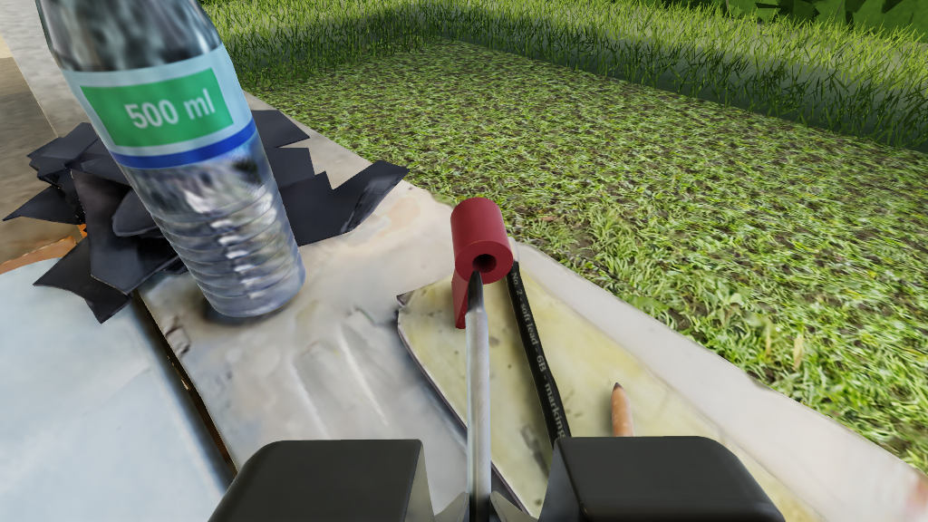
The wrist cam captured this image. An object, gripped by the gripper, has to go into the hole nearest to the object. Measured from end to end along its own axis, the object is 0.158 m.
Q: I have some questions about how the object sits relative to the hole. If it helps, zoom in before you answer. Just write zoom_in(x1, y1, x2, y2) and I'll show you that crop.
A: zoom_in(440, 240, 540, 340)
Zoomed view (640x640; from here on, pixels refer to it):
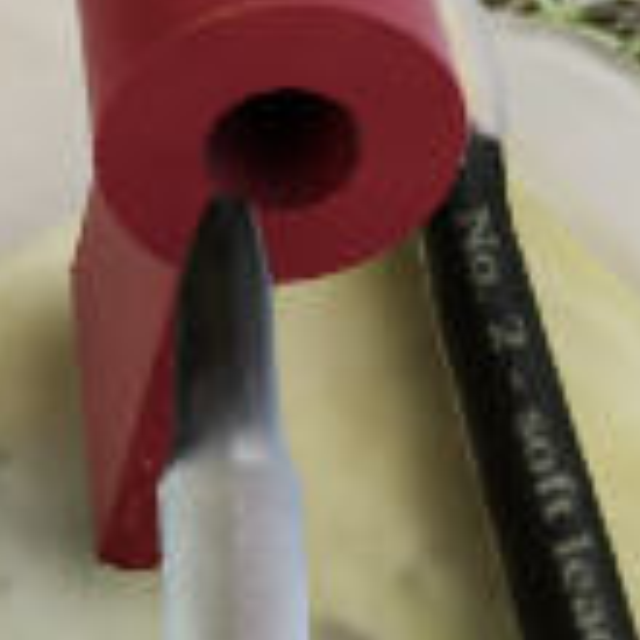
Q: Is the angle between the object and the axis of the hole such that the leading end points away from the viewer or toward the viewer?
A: toward
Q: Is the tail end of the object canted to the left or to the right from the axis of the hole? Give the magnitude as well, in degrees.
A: left, 8 deg
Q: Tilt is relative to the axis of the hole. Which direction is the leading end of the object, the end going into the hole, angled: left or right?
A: right
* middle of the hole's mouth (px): [282, 151]
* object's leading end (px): [228, 203]
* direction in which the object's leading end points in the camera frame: [0.01, -0.84, 0.55]
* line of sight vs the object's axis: 58 deg
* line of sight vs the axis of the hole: 42 deg
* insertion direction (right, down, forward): [-0.08, -0.65, 0.75]
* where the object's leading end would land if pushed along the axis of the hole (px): [220, 157]
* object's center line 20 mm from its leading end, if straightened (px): [259, 399]
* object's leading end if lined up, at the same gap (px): [290, 196]
